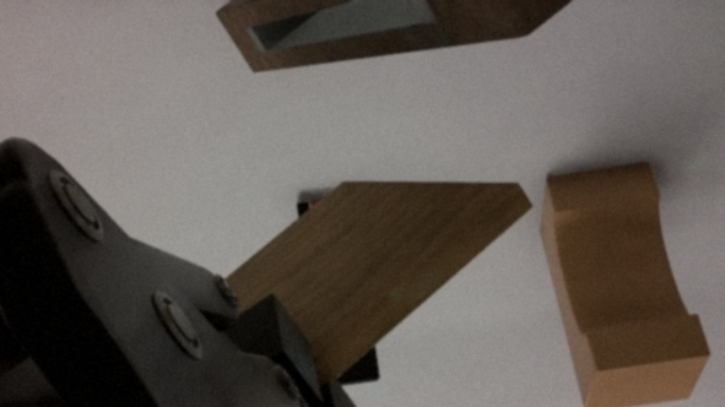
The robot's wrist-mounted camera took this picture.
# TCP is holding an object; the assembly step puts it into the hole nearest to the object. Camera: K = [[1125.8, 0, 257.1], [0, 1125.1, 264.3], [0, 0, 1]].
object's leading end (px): (425, 191)
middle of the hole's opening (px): (324, 25)
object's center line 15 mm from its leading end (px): (349, 254)
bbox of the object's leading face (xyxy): [344, 179, 534, 206]
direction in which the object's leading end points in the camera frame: [0.75, -0.62, 0.21]
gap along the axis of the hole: 2 mm
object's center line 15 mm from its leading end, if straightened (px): (348, 253)
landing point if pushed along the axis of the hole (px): (437, 181)

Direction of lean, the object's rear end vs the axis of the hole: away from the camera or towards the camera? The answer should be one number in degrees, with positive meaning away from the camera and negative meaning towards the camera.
0.0

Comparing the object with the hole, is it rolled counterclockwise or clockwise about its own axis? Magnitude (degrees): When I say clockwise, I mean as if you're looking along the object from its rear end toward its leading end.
2.6° counterclockwise

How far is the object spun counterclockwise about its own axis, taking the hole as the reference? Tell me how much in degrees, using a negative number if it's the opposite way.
+2.6
